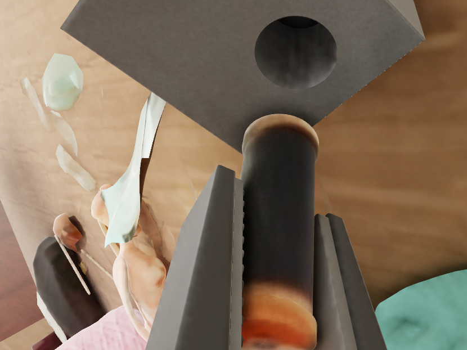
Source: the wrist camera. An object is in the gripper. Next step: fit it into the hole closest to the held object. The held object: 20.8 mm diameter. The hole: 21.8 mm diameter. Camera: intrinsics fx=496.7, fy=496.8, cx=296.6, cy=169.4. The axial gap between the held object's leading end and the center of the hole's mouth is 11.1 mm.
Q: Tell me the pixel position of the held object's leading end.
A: (281, 142)
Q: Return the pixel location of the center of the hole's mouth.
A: (295, 54)
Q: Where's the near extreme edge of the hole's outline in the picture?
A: (299, 16)
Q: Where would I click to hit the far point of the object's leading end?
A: (279, 169)
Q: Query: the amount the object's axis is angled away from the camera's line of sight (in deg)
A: 41
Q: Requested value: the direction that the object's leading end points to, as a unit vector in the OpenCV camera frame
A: [0.04, -0.70, 0.71]
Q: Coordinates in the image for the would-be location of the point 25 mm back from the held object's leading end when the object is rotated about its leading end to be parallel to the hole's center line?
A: (275, 210)
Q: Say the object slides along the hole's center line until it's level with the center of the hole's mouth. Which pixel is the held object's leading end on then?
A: (283, 117)
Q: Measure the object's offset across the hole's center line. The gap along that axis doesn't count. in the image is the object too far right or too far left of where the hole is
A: too far left
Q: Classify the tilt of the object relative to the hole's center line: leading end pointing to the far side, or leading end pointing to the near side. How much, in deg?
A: 1° to the near side
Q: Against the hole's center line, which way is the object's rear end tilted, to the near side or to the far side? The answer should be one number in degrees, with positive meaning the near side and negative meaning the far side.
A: -1
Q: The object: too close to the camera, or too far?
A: Too far
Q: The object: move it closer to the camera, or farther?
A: Closer
